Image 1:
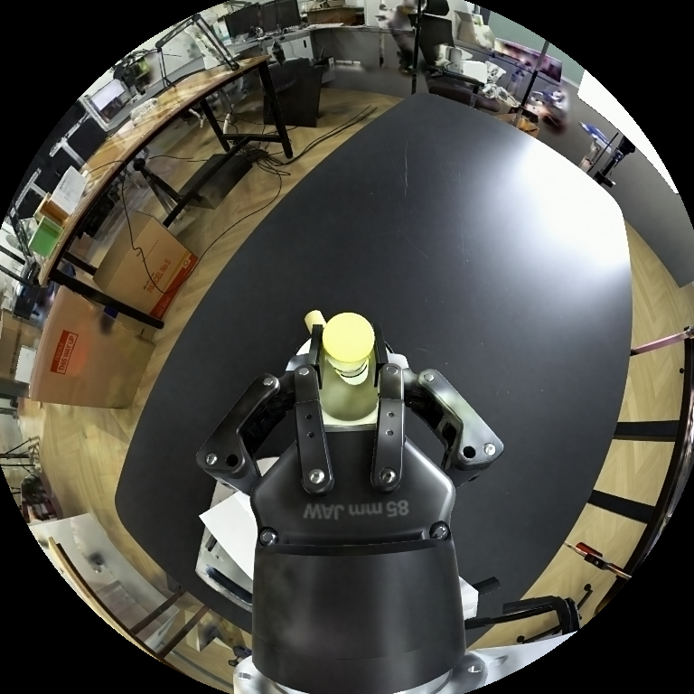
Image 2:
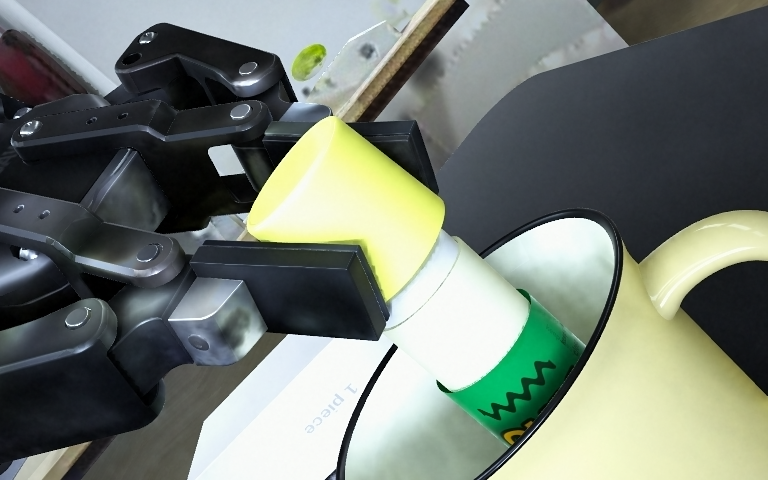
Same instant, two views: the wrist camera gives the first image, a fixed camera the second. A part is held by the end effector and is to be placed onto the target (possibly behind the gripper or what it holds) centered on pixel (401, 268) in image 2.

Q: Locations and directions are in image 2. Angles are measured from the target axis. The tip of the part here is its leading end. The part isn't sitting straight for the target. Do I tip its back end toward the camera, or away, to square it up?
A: Away

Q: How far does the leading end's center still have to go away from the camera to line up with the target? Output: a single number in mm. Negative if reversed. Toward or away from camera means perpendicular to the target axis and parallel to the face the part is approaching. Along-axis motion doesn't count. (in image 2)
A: +1.7

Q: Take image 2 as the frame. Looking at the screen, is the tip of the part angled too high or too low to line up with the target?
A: Too high

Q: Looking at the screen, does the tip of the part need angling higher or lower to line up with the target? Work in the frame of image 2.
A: Lower
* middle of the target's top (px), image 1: (347, 353)
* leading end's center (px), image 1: (346, 348)
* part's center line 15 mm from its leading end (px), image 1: (347, 343)
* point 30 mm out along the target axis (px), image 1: (344, 343)
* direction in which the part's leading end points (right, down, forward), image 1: [-0.04, 0.23, 0.97]
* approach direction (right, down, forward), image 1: [0.07, 0.21, 0.97]
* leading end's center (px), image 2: (397, 253)
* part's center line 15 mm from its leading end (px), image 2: (344, 213)
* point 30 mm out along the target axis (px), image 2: (297, 178)
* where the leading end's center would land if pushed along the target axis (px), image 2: (408, 263)
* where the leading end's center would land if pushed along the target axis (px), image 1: (347, 349)
